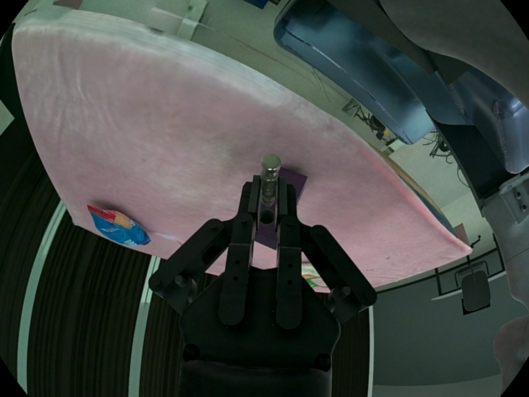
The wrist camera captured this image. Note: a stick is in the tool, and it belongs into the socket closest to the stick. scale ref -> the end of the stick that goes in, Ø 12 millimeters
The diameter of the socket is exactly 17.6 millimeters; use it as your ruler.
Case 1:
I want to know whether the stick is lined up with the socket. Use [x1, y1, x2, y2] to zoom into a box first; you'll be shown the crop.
[220, 140, 320, 240]
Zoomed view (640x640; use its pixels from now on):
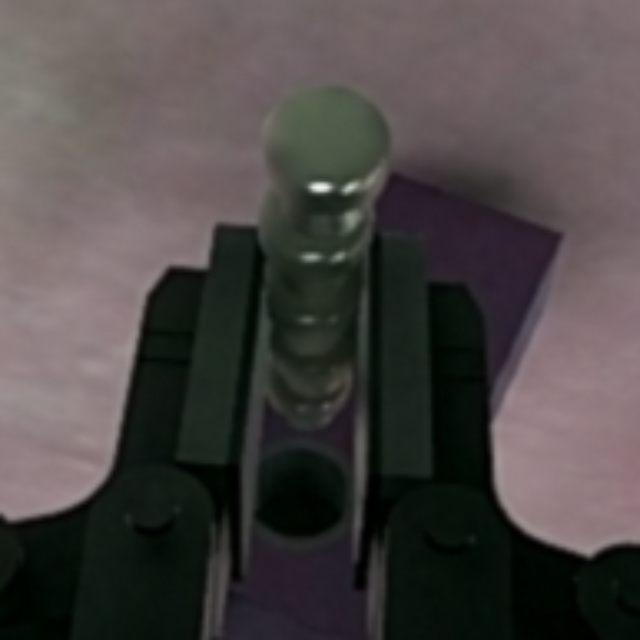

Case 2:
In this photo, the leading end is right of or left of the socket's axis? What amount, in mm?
right, 0.7 mm

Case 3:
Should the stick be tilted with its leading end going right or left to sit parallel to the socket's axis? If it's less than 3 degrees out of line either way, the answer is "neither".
neither

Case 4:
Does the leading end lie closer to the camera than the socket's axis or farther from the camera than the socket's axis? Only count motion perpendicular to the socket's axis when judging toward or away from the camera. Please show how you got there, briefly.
Leading end at (307, 405), socket at (299, 492)
Gap along the axis ≈ 35.2 mm
Pushed straight in, it lands at (301, 517)
Its miss has a component of 25.1 px closer to the camera
Scale that way ≈ 5.15 px/mm
Offset = 25.1 / 5.15 = 4.9 mm
Final answer: closer

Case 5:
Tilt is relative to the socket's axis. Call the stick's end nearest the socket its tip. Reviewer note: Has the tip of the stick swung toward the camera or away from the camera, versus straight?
The tip has swung 16° away from the camera.

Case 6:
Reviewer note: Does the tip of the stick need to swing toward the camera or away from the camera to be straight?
The tip needs to swing 16° toward the camera.

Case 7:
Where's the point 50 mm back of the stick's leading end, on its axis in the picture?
(310, 276)

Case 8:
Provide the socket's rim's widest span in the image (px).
103 px

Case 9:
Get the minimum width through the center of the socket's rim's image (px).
89 px

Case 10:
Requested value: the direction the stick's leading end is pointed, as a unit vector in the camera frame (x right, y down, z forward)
[0.01, 0.31, 0.95]

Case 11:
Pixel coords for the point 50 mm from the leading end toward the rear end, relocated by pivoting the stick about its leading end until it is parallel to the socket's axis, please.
(317, 175)
